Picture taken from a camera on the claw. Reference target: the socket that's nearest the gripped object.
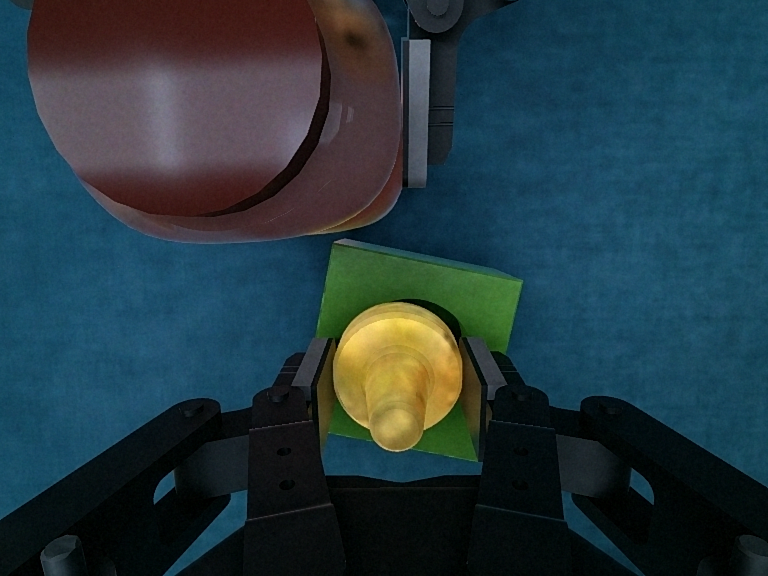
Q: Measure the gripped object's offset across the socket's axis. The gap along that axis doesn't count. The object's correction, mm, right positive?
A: 4.4 mm
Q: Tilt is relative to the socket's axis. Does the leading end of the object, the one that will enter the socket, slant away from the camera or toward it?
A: toward
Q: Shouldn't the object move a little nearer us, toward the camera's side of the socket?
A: No
